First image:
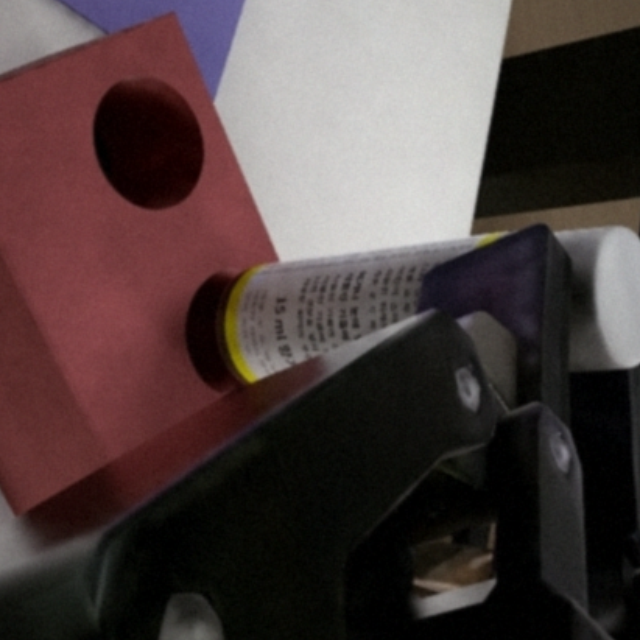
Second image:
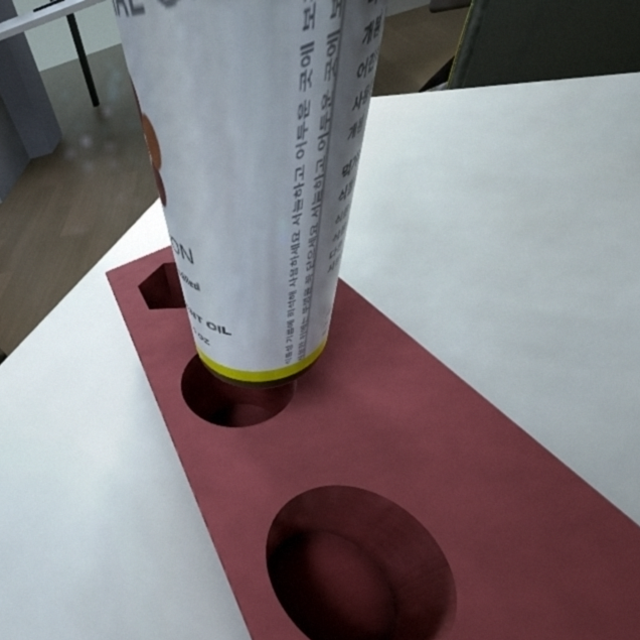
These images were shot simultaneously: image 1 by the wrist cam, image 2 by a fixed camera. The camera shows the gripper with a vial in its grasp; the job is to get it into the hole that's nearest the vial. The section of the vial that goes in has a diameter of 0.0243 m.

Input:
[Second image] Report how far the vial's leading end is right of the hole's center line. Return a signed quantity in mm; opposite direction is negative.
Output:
4.8
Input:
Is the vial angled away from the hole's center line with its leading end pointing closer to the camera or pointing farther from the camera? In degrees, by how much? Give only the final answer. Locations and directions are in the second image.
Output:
0.3° farther
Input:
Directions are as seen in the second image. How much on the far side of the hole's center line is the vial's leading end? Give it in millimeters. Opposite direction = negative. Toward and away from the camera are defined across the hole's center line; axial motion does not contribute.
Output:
-0.7
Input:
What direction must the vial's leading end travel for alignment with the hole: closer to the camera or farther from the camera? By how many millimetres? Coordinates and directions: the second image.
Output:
0.7 mm farther
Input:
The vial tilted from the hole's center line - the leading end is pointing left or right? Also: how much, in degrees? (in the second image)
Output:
0.4° right
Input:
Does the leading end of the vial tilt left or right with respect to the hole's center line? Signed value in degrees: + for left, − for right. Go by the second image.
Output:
-0.4
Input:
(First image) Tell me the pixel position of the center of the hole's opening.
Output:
(235, 331)
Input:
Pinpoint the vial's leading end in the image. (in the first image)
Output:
(259, 327)
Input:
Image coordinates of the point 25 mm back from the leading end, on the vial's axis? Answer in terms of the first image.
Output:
(358, 320)
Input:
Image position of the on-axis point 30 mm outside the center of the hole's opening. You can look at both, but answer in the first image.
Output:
(346, 324)
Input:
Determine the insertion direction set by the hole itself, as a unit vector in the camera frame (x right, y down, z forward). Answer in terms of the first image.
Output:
[-0.79, 0.08, 0.61]
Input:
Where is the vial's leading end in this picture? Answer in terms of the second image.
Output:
(258, 343)
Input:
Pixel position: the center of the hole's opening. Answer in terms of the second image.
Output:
(236, 378)
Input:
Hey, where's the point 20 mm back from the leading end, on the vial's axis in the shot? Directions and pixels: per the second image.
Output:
(256, 257)
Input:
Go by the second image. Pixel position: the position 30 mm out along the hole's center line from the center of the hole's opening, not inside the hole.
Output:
(226, 269)
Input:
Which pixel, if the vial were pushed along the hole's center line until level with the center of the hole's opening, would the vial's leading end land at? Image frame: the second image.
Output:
(258, 380)
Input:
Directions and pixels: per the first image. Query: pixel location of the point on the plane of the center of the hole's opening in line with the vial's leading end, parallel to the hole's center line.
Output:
(217, 330)
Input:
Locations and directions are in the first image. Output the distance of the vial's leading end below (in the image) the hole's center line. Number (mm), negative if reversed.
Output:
-0.5
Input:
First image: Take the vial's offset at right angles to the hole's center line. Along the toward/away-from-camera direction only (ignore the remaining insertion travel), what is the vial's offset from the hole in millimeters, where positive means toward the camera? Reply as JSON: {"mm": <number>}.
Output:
{"mm": 4.9}
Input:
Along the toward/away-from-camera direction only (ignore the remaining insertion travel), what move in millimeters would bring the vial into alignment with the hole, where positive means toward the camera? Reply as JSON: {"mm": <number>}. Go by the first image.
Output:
{"mm": -4.9}
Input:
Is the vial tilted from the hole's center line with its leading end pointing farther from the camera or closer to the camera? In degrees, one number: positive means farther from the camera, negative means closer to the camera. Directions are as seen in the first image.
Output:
-0.4
